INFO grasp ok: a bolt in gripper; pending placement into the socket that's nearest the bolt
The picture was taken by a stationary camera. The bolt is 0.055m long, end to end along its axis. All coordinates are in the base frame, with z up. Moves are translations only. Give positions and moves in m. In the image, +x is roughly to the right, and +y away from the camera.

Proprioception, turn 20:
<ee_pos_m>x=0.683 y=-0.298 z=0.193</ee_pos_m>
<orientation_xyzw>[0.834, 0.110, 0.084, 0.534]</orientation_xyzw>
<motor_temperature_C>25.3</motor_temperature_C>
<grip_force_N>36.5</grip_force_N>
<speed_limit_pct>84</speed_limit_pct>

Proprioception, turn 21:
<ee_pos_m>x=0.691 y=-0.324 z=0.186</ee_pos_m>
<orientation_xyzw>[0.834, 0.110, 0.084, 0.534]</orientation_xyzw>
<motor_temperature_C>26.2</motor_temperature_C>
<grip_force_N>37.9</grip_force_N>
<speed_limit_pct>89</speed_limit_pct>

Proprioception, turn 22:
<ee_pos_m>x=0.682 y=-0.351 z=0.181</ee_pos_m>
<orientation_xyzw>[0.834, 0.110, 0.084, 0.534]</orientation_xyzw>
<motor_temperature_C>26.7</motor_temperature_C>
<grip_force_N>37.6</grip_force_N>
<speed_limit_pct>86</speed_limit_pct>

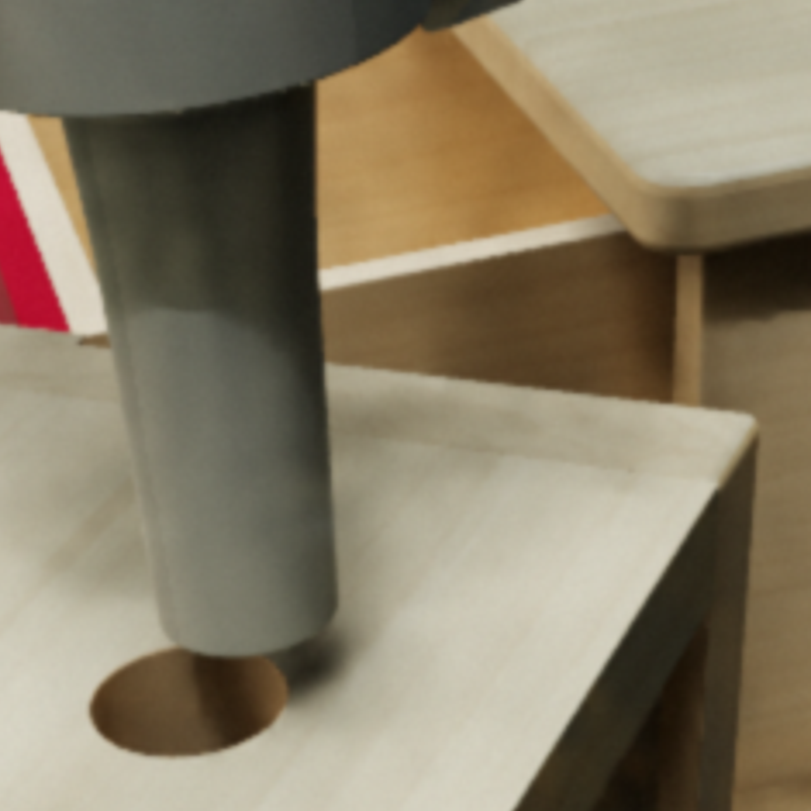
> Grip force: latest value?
37.6 N
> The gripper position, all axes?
x=0.682 y=-0.351 z=0.181
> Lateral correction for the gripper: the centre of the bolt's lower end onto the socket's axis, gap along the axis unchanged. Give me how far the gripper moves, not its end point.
x=-0.005 y=-0.003 z=0.000
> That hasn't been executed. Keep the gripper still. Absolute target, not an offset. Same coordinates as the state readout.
x=0.682 y=-0.351 z=0.181
